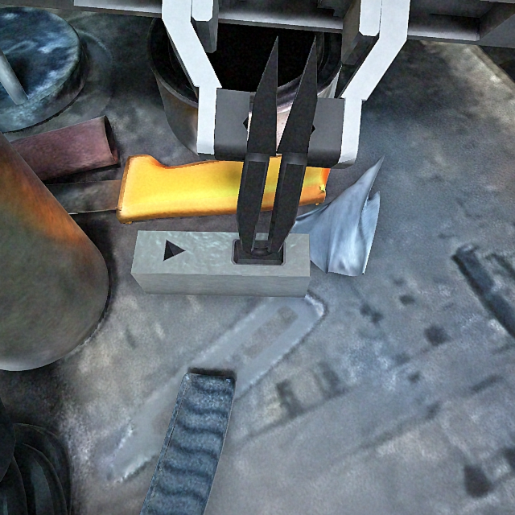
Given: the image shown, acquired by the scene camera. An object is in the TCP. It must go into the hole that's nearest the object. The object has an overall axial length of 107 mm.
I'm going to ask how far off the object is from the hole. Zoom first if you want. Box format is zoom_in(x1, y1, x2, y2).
zoom_in(200, 160, 330, 290)
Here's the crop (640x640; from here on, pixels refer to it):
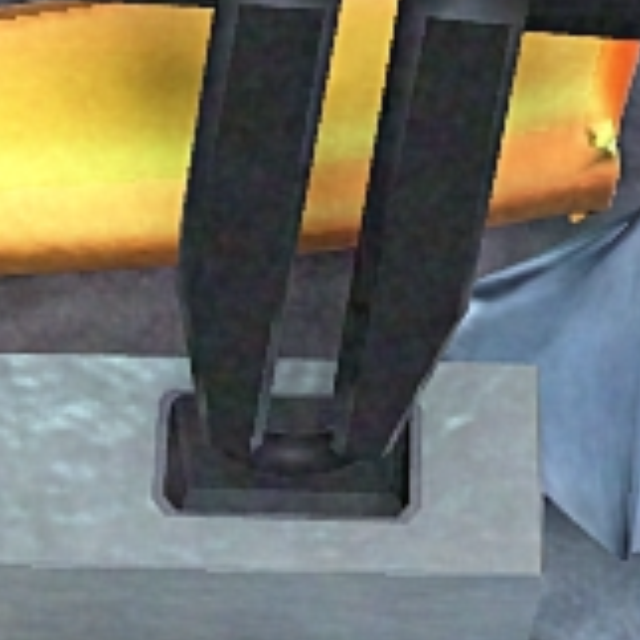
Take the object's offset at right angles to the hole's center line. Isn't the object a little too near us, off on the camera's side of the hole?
Yes
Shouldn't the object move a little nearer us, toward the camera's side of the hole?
No
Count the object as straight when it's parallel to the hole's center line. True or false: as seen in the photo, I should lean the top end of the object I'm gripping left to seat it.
True
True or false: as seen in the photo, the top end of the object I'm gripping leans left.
False
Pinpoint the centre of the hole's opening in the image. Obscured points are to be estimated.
x=288, y=455
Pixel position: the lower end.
x=289, y=463
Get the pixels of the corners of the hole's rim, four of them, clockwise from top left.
x=169, y=394, x=411, y=399, x=410, y=517, x=162, y=512
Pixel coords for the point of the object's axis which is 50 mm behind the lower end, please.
x=344, y=149
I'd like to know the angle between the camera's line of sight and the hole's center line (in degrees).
25.7 degrees
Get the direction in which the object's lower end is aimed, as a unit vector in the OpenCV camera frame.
[-0.07, 0.42, 0.90]
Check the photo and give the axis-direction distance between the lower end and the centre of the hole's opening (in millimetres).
2.9 mm
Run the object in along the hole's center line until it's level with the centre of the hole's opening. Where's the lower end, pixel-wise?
x=290, y=477
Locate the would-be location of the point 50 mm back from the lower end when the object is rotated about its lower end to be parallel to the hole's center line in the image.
x=282, y=150
